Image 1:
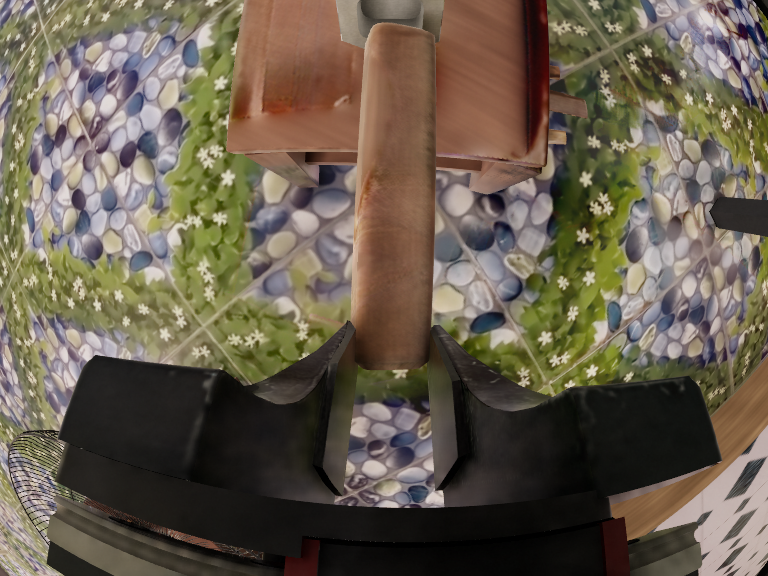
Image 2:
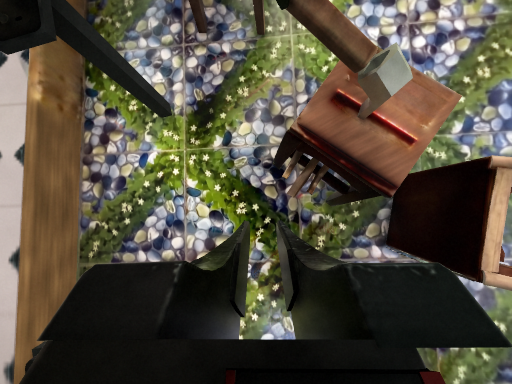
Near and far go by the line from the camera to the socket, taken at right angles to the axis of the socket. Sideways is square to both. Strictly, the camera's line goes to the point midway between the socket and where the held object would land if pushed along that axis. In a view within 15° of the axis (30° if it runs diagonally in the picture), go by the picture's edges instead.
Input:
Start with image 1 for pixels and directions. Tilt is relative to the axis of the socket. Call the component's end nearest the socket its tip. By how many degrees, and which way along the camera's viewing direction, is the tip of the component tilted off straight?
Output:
13° toward the camera
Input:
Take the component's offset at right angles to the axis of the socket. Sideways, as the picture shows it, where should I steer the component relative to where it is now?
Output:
Further left
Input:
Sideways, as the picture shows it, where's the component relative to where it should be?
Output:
Too far right
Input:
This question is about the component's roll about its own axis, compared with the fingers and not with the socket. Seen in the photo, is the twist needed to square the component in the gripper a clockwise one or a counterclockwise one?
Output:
It's a counterclockwise twist.
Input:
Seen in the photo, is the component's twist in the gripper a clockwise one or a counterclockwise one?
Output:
It's a clockwise twist.
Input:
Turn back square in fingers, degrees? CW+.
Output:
-15°
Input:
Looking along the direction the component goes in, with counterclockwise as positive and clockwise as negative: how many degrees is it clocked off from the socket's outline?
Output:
-16°
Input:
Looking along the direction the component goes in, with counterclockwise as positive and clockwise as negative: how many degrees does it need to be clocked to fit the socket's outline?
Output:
16°
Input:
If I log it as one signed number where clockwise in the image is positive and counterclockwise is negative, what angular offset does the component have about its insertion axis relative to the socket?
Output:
16°
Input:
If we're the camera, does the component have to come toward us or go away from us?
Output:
toward us
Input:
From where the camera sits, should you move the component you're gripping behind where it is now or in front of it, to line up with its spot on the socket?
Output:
In front
